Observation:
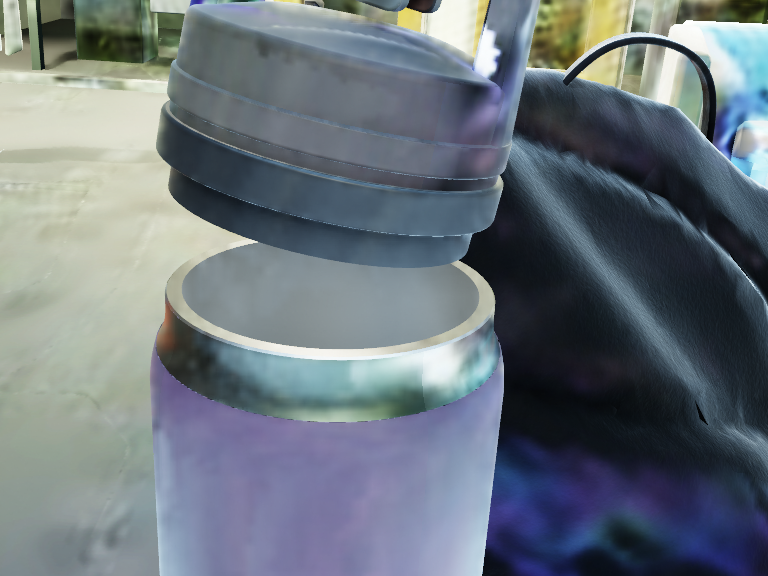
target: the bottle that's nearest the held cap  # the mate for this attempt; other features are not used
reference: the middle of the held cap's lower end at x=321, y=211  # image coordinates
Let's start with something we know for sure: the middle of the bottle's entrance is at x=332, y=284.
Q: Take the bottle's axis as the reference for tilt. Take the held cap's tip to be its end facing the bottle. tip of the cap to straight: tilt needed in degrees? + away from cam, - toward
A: +2.0°
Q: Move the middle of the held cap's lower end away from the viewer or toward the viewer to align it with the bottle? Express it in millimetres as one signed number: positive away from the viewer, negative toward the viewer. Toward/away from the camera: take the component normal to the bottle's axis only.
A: 0
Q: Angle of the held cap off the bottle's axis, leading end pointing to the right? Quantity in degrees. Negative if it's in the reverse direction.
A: -10.2
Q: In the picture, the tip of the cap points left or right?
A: left
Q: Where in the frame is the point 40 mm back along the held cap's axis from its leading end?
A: x=359, y=35
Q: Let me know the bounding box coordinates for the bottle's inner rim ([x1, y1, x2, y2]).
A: [181, 236, 479, 350]
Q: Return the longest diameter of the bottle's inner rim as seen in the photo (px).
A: 299 px
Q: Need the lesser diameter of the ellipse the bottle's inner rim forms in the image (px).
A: 112 px
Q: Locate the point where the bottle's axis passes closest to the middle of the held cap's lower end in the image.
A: x=334, y=211
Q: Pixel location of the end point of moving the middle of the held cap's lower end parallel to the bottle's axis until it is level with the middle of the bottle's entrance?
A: x=319, y=284
